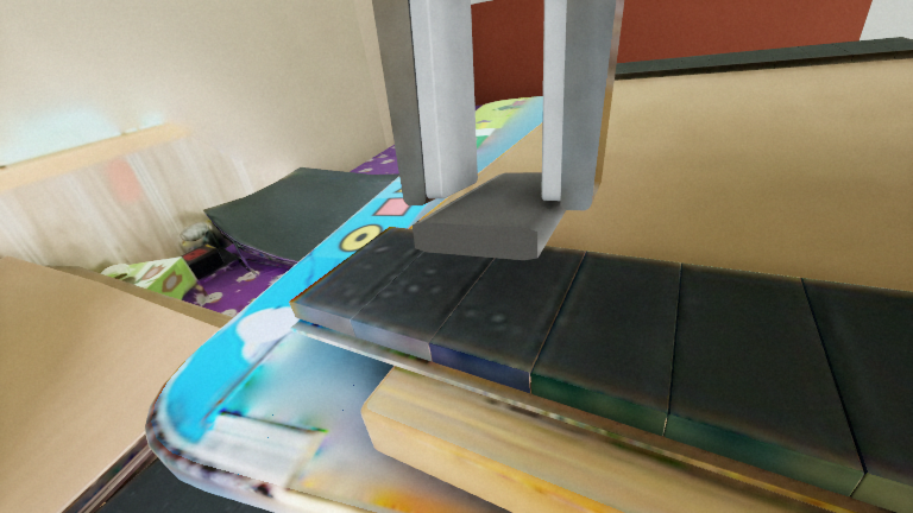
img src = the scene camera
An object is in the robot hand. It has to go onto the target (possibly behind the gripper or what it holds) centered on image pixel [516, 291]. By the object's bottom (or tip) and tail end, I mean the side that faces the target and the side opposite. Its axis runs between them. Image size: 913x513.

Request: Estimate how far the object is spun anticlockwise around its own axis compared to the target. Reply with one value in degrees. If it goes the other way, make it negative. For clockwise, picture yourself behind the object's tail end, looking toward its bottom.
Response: +6

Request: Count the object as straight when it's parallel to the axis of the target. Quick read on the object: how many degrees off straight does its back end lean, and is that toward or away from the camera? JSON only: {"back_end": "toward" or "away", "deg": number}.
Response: {"back_end": "away", "deg": 10}

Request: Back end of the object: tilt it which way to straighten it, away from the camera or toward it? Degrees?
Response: Toward the camera, 10°

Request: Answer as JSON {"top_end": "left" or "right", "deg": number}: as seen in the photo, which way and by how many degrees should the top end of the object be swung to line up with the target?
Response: {"top_end": "left", "deg": 3}

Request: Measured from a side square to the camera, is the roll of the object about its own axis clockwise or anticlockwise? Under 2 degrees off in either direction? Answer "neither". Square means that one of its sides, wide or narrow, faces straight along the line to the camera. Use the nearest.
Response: clockwise

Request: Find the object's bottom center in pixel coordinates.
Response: [512, 216]

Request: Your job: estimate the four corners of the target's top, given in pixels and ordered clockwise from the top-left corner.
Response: [508, 240], [587, 249], [530, 374], [425, 344]

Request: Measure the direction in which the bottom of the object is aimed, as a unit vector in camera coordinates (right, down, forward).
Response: [0.07, 0.93, 0.36]

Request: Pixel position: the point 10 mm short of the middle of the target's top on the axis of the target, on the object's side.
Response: [513, 250]

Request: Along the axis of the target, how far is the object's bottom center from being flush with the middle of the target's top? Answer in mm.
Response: 17.3 mm

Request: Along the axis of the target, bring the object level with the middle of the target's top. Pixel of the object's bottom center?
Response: [518, 291]
